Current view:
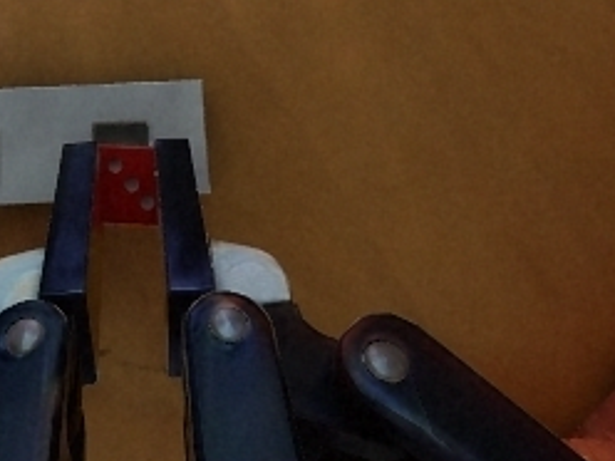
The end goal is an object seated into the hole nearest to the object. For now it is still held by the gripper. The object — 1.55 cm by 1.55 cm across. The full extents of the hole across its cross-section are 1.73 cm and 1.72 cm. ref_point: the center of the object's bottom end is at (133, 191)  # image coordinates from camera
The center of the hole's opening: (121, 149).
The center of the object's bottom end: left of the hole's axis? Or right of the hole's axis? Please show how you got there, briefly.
Lower end at (133, 191), hole at (121, 149)
Gap along the axis ≈ 35.3 mm
Pushed straight in, it lands at (132, 186)
Its miss has a component of 11.2 px right
Scale that way ≈ 3.42 px/mm
Offset = 11.2 / 3.42 = 3.3 mm
Answer: Right
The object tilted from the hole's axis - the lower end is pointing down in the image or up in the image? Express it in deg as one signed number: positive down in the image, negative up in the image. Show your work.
Lower end at (133, 191)
10 mm back along its center line: (132, 186)
If it were straight, that would be at (134, 193)
The difference has a component of 7.3 px up in the image
At about 4.9 px/mm, that's 7.3 / 4.9 = 1.5 mm
Its top leans asin(1.5 / 10) = 9° that way, so its lower end points down in the image
Answer: 9
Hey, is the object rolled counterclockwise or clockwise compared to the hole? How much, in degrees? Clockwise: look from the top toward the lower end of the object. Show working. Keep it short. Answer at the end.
Across its lower end, its midline runs from (100, 190) to (167, 193)
Matched to the hole, that would run from (100, 193) to (167, 189)
So it's rolled about 6° clockwise
Answer: 6° clockwise
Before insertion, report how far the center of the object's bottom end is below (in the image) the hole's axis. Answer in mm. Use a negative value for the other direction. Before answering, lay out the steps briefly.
Lower end at (133, 191), hole at (121, 149)
Gap along the axis ≈ 35.3 mm
Pushed straight in, it lands at (132, 186)
Its miss has a component of 36.6 px down in the image
Scale that way ≈ 3.5 px/mm
Offset = 36.6 / 3.5 = 10.5 mm
Answer: 10.5
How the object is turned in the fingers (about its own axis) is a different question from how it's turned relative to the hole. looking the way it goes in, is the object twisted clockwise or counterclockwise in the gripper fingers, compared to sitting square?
clockwise
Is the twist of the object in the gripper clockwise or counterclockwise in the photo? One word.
clockwise
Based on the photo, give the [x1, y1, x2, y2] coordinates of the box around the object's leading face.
[97, 156, 169, 229]
